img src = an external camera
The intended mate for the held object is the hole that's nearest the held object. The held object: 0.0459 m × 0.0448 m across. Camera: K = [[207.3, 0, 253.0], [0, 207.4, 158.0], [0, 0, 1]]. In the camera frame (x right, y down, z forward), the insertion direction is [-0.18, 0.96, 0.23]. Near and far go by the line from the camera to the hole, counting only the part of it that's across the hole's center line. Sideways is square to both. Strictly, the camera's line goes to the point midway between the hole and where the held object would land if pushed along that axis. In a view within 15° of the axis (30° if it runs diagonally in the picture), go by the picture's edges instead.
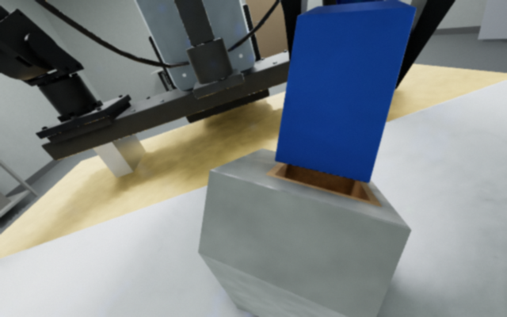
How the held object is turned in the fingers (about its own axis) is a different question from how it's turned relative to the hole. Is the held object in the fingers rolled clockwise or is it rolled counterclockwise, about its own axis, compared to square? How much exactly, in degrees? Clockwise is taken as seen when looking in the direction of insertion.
Clockwise, 9°
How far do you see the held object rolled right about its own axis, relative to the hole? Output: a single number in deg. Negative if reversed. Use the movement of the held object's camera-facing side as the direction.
-8
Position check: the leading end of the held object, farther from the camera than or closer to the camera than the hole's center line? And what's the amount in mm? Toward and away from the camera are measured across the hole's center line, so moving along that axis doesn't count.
Unclear from this view: probably between 2 mm closer and 9 mm farther. I'd look again from closer, or from another side.
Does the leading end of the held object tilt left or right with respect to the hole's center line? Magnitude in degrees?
Right, 3°
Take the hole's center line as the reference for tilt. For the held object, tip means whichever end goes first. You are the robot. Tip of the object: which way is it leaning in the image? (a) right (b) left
a
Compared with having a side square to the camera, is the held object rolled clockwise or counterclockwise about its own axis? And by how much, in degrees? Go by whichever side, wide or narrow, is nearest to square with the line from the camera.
Clockwise, 6°
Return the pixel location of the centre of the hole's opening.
[320, 176]
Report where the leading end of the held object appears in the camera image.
[324, 163]
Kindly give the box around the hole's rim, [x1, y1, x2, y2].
[274, 160, 371, 201]
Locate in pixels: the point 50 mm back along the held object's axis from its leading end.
[343, 73]
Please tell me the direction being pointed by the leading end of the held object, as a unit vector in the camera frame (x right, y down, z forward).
[-0.13, 0.97, 0.22]
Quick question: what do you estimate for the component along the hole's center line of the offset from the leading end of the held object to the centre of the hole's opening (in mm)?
8 mm
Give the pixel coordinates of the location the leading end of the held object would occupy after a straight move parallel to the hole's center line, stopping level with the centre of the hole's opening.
[320, 176]
